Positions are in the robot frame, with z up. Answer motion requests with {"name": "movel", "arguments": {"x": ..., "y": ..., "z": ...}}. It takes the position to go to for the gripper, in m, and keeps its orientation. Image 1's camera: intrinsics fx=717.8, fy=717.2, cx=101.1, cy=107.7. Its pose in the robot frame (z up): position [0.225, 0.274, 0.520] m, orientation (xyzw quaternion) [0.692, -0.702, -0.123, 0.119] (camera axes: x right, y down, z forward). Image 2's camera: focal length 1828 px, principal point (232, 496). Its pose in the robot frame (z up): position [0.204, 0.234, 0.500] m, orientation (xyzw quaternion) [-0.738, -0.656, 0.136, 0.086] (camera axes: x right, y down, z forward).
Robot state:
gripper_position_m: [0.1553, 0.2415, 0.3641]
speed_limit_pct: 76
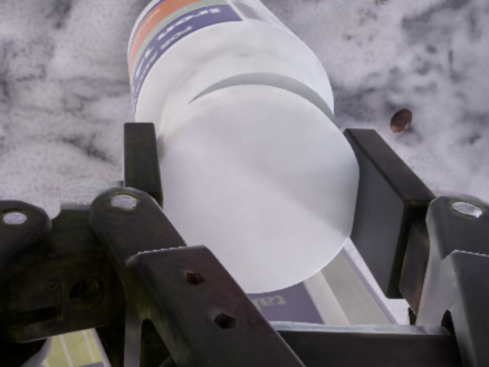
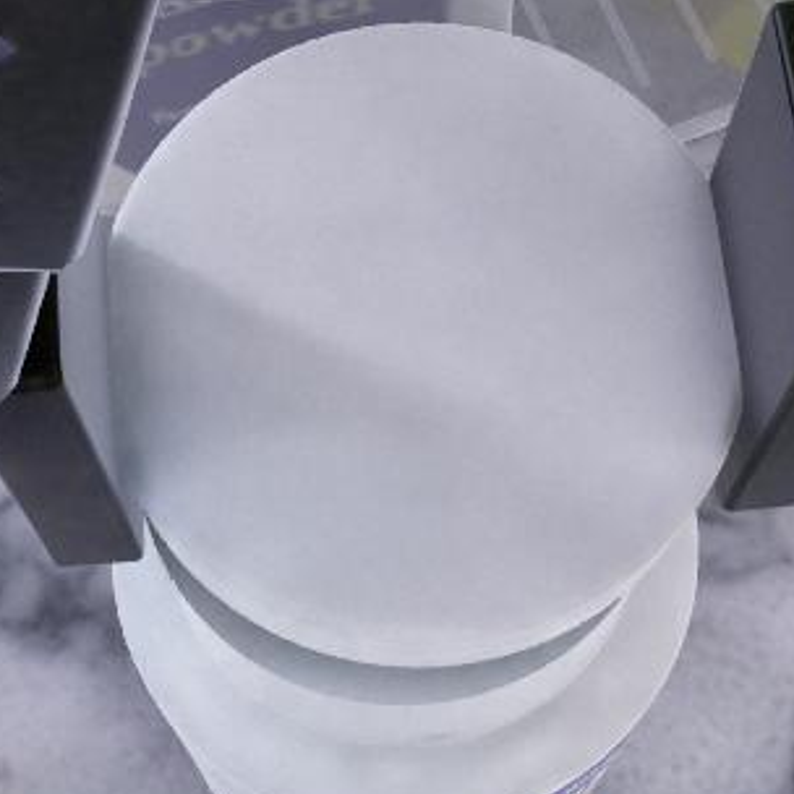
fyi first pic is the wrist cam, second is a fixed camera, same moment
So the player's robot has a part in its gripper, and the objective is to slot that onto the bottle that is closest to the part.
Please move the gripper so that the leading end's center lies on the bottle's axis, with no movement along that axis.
{"name": "movel", "arguments": {"x": 0.1606, "y": 0.2397, "z": 0.3641}}

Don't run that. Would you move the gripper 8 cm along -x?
{"name": "movel", "arguments": {"x": 0.0753, "y": 0.2415, "z": 0.3641}}
